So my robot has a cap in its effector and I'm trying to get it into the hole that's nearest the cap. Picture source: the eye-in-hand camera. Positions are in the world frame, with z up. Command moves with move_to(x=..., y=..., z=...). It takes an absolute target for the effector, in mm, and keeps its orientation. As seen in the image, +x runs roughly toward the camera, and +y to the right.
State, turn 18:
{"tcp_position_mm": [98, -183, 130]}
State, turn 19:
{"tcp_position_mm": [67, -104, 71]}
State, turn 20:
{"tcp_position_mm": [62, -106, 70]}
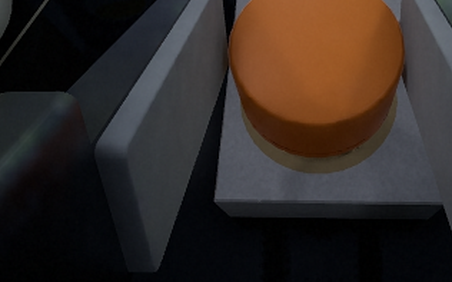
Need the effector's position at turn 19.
[67, -104, 71]

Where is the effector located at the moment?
[62, -106, 70]
